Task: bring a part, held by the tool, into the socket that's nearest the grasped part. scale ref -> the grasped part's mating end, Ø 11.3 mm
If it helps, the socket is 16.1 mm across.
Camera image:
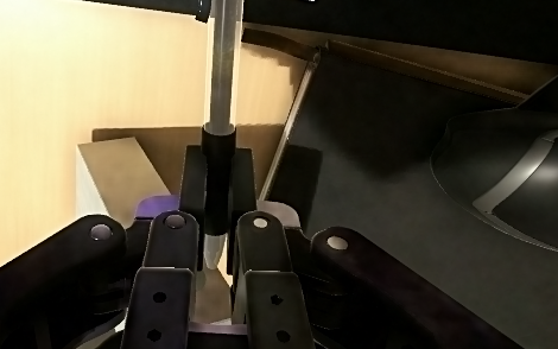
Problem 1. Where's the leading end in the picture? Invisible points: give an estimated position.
(212, 265)
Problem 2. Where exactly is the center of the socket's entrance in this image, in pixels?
(183, 277)
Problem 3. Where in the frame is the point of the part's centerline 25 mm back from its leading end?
(215, 206)
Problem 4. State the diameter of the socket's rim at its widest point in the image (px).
45
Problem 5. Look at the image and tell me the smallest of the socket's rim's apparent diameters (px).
32
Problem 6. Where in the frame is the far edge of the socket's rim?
(186, 261)
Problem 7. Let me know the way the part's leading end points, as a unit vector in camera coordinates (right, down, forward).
[-0.03, 0.92, 0.39]
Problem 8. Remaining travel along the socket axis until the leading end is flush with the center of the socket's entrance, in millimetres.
8.7 mm
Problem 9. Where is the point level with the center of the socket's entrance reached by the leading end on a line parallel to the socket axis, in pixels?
(209, 284)
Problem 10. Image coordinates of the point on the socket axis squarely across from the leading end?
(186, 258)
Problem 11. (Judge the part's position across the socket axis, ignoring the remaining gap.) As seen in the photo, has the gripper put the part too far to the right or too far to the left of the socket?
It has put it too far to the right.
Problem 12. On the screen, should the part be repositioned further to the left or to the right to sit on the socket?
It should be repositioned further to the left.
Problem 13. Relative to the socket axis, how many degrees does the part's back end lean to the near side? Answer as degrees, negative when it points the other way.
0
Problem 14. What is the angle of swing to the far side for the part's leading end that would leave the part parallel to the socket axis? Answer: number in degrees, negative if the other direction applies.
0
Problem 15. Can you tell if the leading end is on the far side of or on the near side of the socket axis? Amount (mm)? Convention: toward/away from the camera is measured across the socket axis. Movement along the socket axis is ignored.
1.8 mm to the near side
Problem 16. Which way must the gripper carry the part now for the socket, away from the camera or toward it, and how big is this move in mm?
Away from the camera, 1.8 mm.
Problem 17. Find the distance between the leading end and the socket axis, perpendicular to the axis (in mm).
9.7
